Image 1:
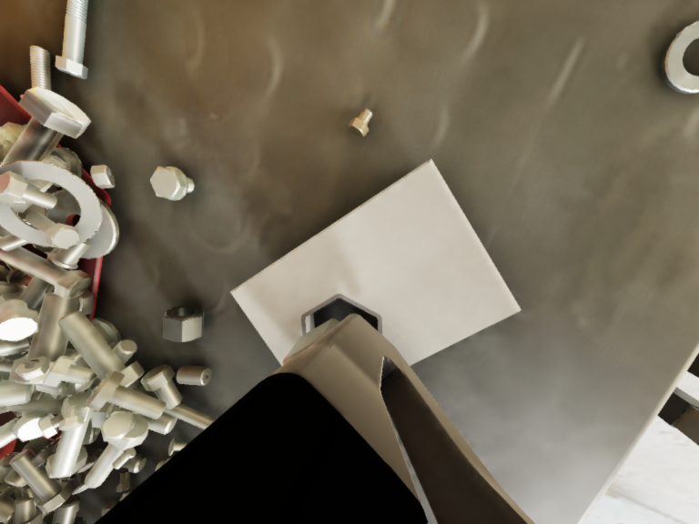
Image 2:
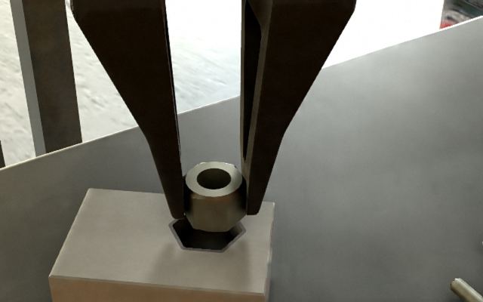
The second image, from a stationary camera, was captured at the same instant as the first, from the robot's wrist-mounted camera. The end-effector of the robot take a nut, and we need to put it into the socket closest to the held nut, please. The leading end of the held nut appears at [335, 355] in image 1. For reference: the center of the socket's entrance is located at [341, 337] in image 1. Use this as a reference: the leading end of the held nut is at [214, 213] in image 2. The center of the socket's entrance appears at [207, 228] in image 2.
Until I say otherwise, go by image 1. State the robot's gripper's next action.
Shift the nut 3 mm towards the camera. Then guide it straight in.
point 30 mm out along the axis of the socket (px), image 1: [312, 420]
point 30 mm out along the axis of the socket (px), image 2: [206, 145]
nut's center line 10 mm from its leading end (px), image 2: [214, 187]
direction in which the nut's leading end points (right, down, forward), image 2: [-0.01, 0.81, 0.58]
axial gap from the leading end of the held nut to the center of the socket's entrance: 5 mm
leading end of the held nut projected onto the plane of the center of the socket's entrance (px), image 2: [214, 225]
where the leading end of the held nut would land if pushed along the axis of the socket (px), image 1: [339, 346]
